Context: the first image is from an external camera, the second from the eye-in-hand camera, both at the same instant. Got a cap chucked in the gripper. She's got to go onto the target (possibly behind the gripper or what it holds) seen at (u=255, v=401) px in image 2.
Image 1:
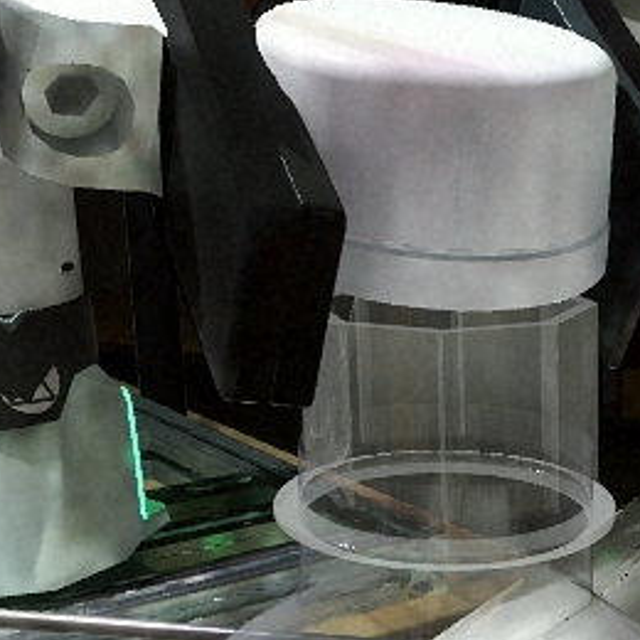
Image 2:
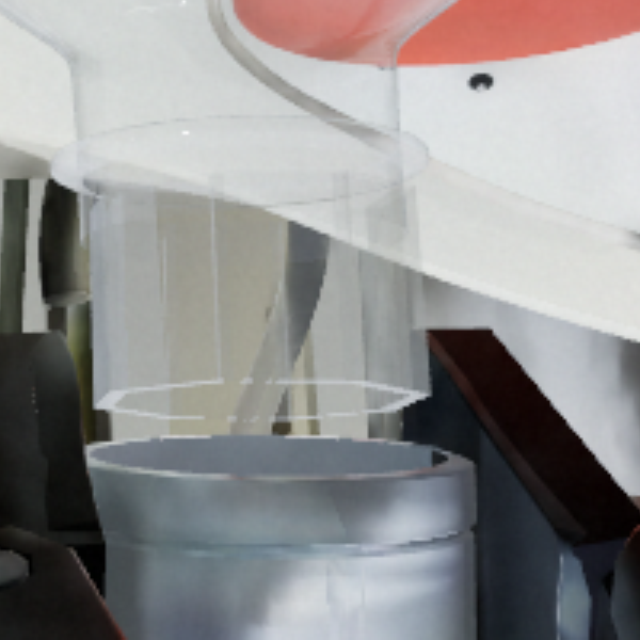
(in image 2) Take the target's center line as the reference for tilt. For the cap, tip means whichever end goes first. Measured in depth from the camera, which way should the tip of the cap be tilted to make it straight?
Away from the camera
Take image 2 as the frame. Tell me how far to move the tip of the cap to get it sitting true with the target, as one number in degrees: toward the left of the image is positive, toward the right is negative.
2°
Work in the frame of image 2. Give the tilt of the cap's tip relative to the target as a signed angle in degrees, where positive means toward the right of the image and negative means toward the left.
+2°
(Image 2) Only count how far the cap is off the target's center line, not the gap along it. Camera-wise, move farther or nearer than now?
Farther
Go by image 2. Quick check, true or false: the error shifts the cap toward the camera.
True
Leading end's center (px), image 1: (431, 248)
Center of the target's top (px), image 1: (448, 302)
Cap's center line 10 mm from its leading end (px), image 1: (437, 141)
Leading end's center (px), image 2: (265, 454)
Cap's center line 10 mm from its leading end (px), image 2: (267, 587)
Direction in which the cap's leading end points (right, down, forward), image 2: [0.00, -1.00, 0.09]
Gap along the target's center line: 4.5 mm
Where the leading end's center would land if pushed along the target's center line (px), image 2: (262, 395)
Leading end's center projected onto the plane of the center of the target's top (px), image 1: (433, 296)
